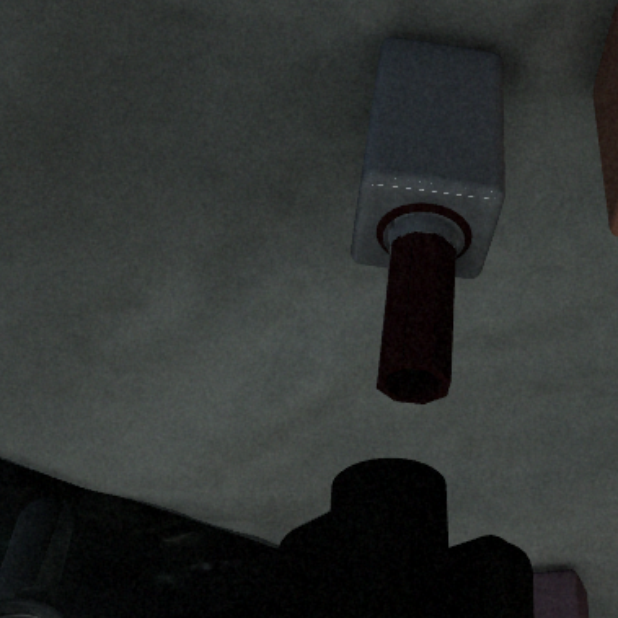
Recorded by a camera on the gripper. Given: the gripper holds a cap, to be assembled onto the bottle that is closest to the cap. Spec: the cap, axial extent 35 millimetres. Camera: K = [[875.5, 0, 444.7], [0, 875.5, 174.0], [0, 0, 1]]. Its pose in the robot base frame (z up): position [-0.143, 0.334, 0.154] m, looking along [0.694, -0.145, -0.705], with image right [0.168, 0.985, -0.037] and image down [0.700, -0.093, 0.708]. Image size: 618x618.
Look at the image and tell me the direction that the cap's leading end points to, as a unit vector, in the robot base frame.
[0.02, -0.08, -1.00]

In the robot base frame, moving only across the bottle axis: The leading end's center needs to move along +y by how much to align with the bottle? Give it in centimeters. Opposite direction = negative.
0.18

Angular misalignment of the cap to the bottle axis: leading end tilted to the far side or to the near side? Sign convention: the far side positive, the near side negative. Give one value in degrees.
2

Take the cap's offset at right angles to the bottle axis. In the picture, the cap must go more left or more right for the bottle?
More right

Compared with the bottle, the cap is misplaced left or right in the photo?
Left

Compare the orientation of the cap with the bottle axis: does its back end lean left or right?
Right

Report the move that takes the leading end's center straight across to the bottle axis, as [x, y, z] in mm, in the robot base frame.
[3.3, 1.8, 0.0]

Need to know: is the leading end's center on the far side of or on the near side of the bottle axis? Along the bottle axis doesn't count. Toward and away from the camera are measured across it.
Near side

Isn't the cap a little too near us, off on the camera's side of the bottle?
Yes

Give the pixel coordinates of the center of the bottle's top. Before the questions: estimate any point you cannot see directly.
(413, 384)

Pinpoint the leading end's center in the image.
(389, 485)

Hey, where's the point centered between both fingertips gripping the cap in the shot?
(403, 548)

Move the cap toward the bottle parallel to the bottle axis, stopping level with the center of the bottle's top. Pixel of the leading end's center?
(398, 374)

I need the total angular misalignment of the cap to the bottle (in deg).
5
